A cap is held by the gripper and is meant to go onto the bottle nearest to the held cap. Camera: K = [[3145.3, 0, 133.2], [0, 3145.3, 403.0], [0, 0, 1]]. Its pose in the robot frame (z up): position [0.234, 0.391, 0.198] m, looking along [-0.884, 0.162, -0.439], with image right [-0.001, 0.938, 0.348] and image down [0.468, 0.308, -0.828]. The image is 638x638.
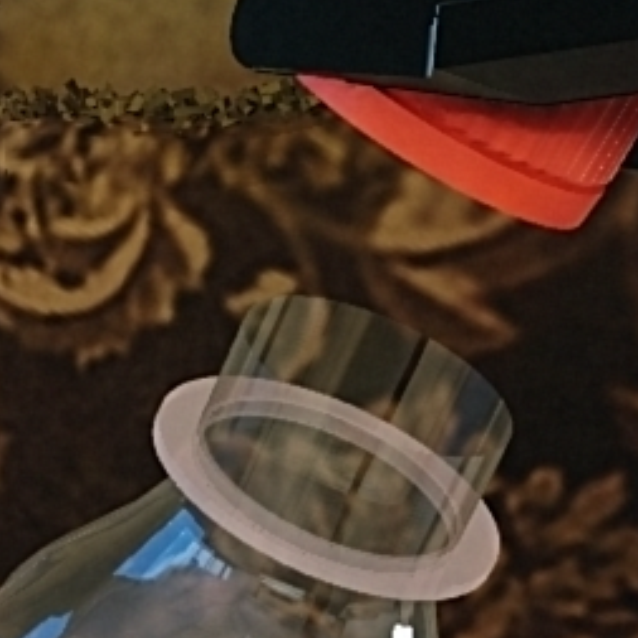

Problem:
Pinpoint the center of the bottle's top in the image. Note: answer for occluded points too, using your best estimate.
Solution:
[331, 475]
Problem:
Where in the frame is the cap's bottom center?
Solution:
[428, 128]
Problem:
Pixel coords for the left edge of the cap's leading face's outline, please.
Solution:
[275, 36]
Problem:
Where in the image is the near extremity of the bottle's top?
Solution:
[297, 553]
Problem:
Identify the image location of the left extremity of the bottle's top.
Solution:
[162, 398]
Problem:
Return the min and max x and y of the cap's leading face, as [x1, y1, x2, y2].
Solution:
[274, 32, 582, 228]
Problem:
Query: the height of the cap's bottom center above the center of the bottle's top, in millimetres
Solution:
31.0 mm
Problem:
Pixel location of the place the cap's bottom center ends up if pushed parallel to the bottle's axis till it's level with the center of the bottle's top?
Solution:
[294, 428]
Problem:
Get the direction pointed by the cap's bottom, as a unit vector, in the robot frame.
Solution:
[0.10, -0.16, -0.98]
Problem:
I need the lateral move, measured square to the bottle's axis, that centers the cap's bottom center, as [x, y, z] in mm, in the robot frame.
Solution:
[6.6, 3.2, 0.0]
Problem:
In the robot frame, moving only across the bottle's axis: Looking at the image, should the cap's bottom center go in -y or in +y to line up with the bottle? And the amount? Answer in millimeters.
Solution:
+y, 3.2 mm
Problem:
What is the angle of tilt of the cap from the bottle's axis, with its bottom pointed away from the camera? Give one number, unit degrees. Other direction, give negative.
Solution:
-8
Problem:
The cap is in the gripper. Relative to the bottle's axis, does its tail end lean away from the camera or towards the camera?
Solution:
away
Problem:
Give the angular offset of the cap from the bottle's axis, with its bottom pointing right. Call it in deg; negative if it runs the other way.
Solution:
-7
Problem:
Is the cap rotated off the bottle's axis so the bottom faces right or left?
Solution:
left
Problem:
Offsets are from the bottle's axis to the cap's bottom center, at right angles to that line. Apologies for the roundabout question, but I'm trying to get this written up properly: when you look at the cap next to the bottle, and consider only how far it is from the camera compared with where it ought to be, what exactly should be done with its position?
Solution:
Move it closer to the camera
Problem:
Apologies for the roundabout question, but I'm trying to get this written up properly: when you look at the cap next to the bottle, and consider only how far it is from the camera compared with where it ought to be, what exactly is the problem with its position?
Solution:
It's too far from the camera
